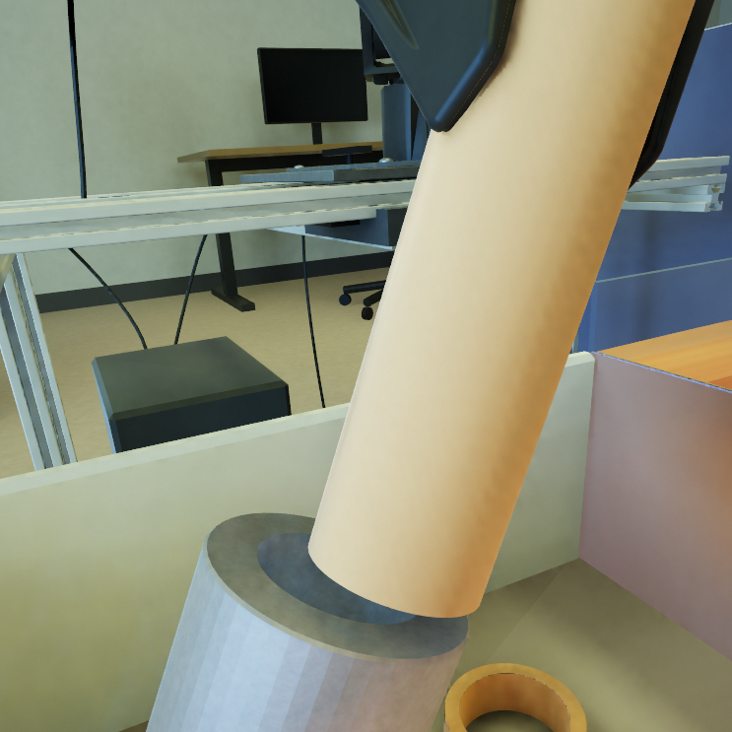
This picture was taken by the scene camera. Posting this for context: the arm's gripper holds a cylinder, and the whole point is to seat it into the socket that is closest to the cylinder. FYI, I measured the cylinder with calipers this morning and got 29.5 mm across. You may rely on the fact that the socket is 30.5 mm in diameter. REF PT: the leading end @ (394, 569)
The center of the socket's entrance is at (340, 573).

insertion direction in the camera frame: [-0.32, 0.93, 0.20]
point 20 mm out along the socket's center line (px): (377, 470)
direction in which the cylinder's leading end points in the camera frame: [-0.28, 0.94, 0.18]
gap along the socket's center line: 6.6 mm
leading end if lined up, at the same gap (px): (352, 540)
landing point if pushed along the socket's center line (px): (381, 603)
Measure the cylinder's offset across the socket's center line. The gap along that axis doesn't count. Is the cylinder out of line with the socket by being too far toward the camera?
Yes
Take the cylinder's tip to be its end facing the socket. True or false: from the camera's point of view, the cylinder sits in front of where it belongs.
True
